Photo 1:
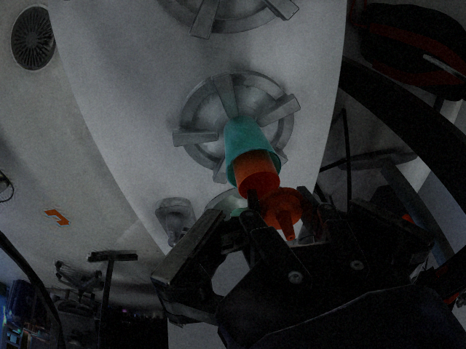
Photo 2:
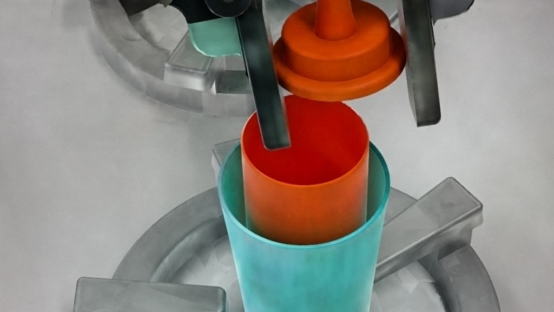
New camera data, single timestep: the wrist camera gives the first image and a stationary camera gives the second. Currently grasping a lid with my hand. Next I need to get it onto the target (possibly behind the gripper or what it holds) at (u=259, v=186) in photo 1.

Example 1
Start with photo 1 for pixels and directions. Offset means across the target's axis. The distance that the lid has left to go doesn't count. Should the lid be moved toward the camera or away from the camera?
away from the camera
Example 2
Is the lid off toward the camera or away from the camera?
toward the camera
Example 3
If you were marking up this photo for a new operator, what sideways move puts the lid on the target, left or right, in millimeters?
Left, 10 mm
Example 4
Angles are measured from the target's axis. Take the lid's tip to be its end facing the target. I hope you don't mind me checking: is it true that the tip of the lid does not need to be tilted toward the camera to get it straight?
No
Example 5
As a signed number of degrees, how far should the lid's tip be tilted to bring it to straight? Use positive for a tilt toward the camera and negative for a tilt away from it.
+9.4°
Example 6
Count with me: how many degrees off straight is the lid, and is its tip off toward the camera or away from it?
9.4 degrees, away from the camera.
